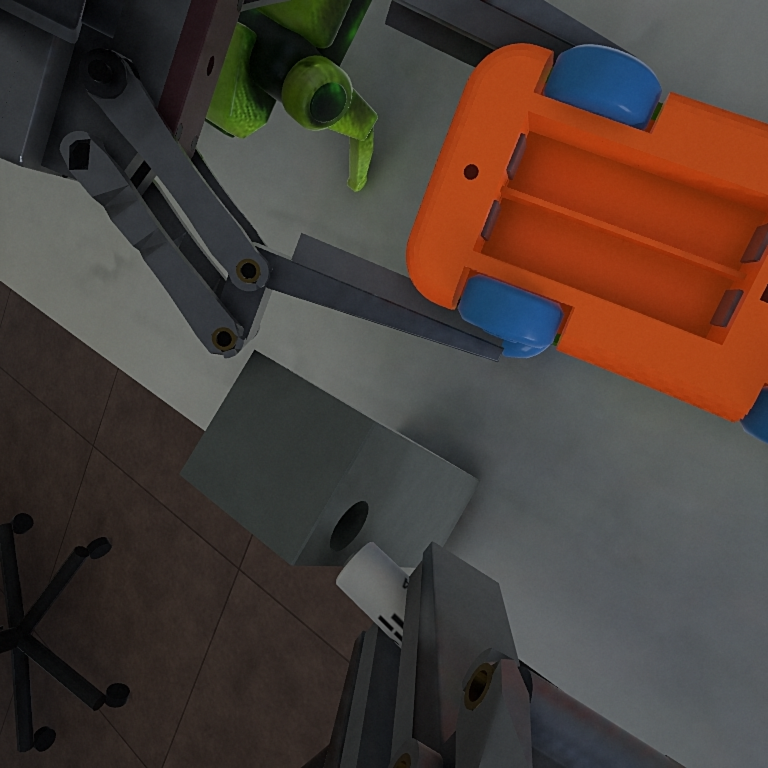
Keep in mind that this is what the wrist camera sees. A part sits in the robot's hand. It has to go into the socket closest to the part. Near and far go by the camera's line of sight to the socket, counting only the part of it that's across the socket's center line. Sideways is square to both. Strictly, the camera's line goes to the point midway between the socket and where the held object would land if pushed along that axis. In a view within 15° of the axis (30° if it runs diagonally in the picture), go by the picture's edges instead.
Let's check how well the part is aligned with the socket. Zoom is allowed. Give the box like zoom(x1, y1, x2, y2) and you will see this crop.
zoom(290, 440, 470, 620)
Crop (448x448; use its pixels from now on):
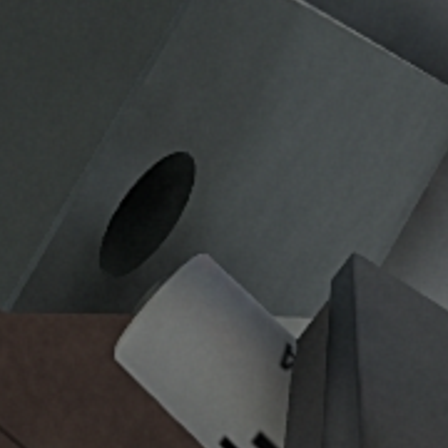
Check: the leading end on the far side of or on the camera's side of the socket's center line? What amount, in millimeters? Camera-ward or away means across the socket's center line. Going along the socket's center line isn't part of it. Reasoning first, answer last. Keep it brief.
Leading end at (149, 294), socket at (148, 214)
Gap along the axis ≈ 3.6 mm
Pushed straight in, it lands at (124, 275)
Its miss has a component of 14.8 px away from the camera
Scale that way ≈ 3.78 px/mm
Offset = 14.8 / 3.78 = 3.9 mm
Answer: Far side, 3.9 mm
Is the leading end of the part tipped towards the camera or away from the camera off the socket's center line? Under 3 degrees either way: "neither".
Towards
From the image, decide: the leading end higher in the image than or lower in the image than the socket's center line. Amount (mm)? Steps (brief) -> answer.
Leading end at (149, 294), socket at (148, 214)
Gap along the axis ≈ 3.6 mm
Pushed straight in, it lands at (124, 275)
Its miss has a component of 62.9 px down in the image
Scale that way ≈ 9.8 px/mm
Offset = 62.9 / 9.8 = 6.4 mm
Answer: Lower, 6.4 mm
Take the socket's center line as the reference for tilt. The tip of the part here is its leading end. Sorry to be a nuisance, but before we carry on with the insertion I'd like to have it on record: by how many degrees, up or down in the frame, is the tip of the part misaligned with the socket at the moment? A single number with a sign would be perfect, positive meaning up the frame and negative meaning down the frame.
+7°
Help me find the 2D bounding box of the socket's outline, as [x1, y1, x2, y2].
[99, 151, 195, 278]
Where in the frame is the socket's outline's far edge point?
(170, 232)
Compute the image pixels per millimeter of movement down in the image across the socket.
9.8
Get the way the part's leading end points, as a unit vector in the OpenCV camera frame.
[-0.74, -0.61, 0.28]
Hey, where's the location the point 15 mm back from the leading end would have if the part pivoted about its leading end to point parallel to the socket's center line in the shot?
(261, 379)
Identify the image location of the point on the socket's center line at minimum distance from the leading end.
(174, 233)
